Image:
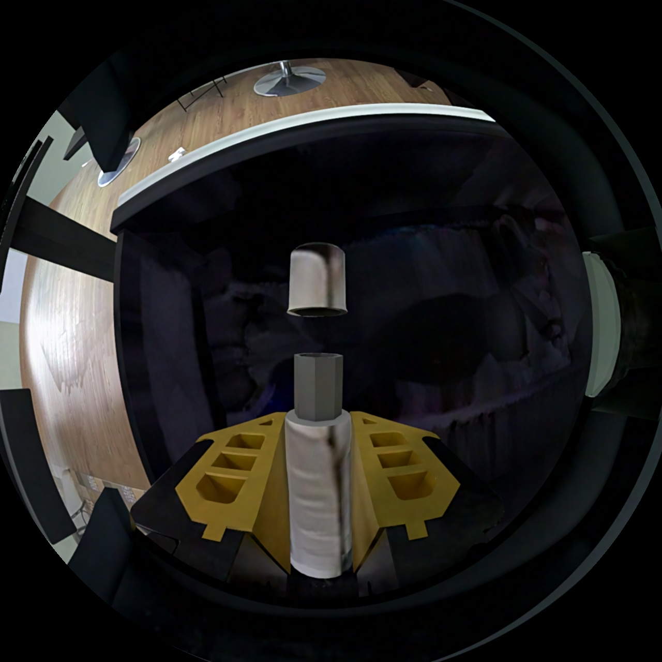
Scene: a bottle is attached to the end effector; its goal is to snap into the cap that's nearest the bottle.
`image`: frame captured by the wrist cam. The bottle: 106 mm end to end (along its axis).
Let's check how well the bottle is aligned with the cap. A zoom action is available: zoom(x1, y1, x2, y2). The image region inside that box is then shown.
zoom(170, 250, 430, 510)
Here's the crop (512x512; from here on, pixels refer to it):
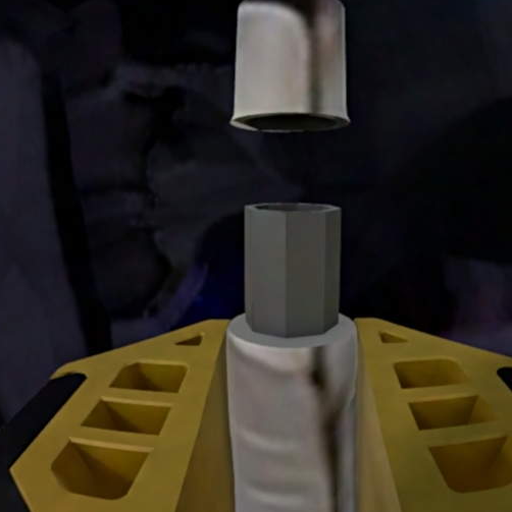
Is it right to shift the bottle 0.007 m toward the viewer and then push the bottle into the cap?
Not yet. That move goes the wrong way. Tilt the bottle's back end 4° toward the viewer, pivoting on its leading end. Move the bottle 0.007 m away from the viewer. Then slide it straight in.
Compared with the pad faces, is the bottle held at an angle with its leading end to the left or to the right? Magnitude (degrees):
0°
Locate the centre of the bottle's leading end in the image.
(292, 206)
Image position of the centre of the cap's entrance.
(290, 123)
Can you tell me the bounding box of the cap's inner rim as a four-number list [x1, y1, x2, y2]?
[242, 114, 337, 130]
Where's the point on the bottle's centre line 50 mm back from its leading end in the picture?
(293, 447)
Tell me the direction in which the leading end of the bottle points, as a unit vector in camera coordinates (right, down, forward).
[0.01, -1.00, 0.01]
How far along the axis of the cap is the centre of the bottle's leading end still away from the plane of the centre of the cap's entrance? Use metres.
0.016 m
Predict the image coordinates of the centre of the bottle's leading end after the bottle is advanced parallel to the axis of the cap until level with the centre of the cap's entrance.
(292, 117)
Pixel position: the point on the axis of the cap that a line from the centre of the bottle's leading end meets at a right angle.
(290, 206)
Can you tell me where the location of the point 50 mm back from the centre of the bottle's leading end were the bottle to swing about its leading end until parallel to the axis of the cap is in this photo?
(295, 457)
